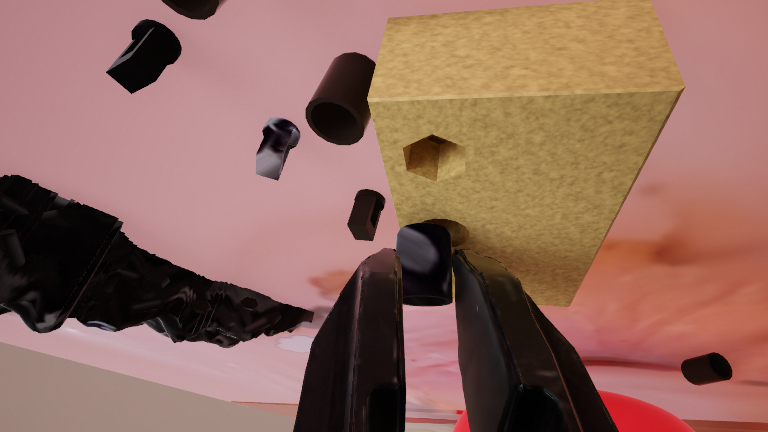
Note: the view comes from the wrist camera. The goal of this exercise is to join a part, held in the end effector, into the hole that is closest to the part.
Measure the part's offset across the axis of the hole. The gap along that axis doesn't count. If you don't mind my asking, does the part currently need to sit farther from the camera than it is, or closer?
farther
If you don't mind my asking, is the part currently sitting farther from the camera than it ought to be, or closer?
closer
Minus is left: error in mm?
-5.1 mm
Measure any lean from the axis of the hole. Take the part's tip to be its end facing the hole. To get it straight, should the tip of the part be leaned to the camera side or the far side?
Lean it 12° to the far side.
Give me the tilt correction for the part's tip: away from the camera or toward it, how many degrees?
Away from the camera, 12°
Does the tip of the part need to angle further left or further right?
Further right
